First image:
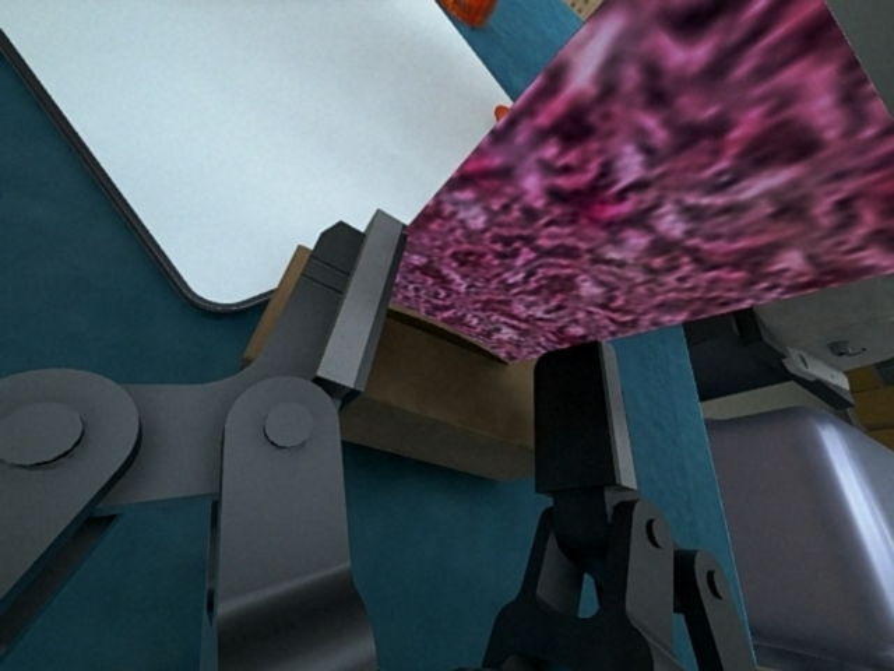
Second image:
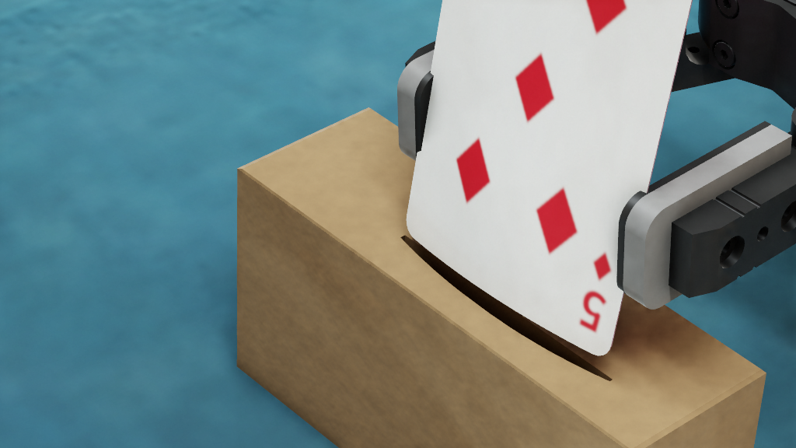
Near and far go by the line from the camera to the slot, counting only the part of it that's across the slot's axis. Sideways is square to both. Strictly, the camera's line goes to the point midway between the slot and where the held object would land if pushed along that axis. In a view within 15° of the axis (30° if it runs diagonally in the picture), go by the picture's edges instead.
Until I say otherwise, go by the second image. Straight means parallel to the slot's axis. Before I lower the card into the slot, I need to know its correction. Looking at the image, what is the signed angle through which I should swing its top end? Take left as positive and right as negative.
5.9°
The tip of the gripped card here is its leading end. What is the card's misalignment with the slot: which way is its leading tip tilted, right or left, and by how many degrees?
Left, 5.9 degrees
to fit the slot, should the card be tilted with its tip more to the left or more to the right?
right
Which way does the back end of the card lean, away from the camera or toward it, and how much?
Away from the camera, 10.0 degrees.
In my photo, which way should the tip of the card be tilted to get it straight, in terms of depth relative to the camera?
Away from the camera
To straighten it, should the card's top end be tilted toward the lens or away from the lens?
Toward the lens, 10.0 degrees.
